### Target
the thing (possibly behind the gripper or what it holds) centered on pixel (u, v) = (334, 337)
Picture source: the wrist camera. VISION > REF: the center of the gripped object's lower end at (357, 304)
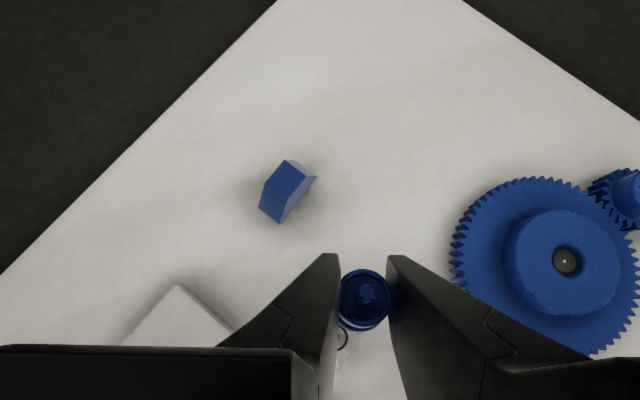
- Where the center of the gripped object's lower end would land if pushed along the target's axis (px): (350, 305)
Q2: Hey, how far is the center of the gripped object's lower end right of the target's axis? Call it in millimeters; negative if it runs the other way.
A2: 5.1
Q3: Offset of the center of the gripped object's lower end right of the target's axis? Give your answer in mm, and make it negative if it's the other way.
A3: 5.1
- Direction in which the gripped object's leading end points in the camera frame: [-0.02, 0.34, 0.94]
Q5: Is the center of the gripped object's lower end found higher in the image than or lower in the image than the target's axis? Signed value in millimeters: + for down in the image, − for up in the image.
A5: -9.4
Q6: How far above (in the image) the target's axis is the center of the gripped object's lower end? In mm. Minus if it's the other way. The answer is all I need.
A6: 9.4
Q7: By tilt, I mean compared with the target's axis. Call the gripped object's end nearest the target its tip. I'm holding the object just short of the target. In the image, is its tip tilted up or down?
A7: Down
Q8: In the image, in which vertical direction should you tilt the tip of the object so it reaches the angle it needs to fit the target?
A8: Up
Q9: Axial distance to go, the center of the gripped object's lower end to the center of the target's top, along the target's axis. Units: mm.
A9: Can't tell exactly from nearly end-on: roughly 15 to 30 mm. A look from the side would help.
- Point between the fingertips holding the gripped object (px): (358, 274)
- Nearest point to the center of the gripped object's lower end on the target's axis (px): (339, 342)
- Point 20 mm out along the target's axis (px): (338, 341)
